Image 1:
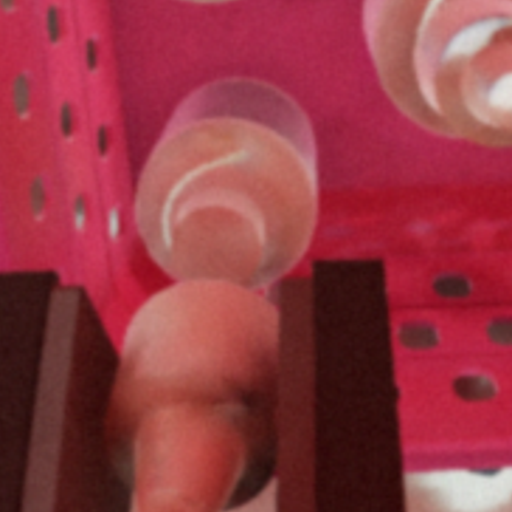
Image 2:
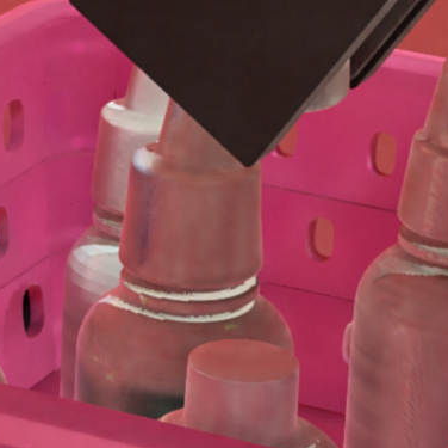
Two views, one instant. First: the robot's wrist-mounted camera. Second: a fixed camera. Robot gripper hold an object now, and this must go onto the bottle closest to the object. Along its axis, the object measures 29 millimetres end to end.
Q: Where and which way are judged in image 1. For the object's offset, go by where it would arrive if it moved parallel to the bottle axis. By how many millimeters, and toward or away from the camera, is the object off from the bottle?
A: 2 mm toward the camera.
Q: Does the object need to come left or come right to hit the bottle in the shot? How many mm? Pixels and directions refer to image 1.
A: Left, 2 mm
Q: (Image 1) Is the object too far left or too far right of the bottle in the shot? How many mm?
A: Right, 2 mm
